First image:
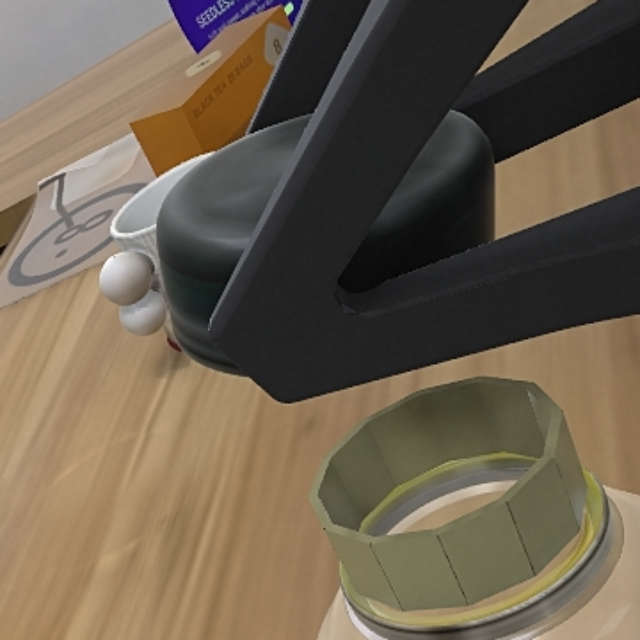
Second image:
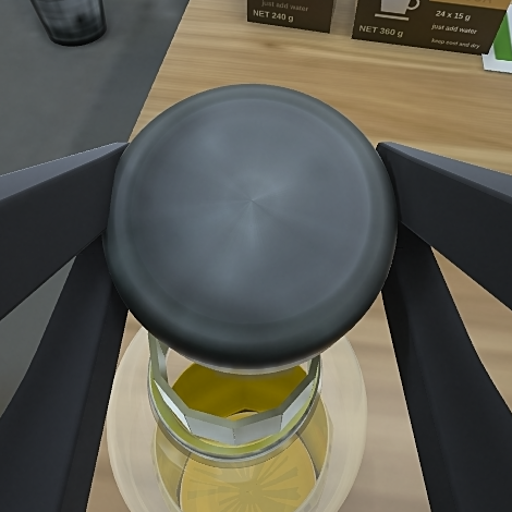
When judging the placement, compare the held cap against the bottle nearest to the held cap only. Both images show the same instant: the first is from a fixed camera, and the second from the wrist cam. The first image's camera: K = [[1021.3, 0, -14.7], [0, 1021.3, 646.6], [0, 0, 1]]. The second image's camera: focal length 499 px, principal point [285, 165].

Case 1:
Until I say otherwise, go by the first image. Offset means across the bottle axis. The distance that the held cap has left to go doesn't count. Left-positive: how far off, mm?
4 mm

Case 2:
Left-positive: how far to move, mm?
-4 mm

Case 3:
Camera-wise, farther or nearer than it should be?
Farther

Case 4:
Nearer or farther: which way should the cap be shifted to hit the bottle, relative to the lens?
Nearer

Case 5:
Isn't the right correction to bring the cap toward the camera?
Yes

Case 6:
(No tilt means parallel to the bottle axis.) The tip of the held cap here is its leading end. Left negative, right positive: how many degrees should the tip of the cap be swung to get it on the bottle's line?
15.5°

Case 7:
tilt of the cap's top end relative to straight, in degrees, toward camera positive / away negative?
+2.6°
